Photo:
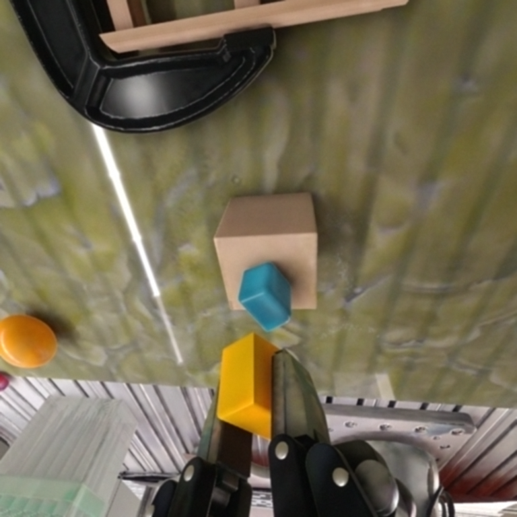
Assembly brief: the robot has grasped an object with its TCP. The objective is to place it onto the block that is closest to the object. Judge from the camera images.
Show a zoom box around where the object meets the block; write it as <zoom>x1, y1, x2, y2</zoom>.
<zoom>120, 290, 330, 500</zoom>
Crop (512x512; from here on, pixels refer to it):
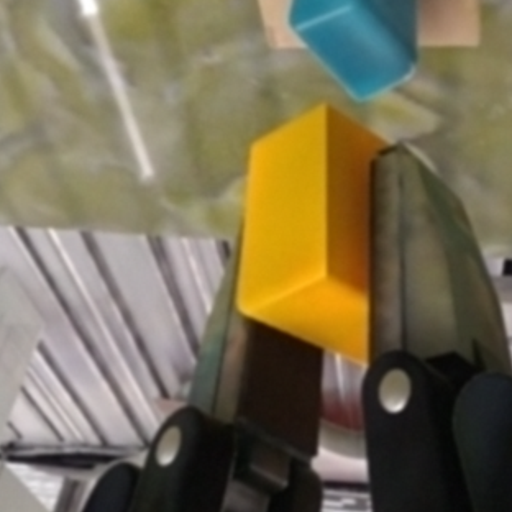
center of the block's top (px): (357, 56)
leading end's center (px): (345, 155)
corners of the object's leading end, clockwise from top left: (250, 139), (324, 95), (436, 169), (364, 204)
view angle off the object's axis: 57 deg
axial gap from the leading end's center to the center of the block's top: 27.6 mm
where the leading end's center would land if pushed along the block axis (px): (355, 51)

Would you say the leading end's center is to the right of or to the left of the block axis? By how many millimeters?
0.6 mm left

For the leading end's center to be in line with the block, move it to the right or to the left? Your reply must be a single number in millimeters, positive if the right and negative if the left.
0.6

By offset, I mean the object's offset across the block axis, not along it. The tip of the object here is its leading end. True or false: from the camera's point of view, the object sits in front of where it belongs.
True

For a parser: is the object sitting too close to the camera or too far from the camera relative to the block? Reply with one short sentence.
It is too close to the camera.

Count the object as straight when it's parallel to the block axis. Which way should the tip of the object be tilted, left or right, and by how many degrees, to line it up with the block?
Right, 6 degrees

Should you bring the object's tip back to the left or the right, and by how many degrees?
The right, 6°

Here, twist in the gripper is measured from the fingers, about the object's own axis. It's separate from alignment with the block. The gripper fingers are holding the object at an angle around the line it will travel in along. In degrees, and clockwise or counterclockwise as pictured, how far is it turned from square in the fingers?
6 degrees, counterclockwise

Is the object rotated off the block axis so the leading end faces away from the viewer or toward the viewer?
toward

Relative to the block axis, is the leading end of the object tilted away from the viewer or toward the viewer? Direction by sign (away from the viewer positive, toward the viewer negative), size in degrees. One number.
-2
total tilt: 7 deg
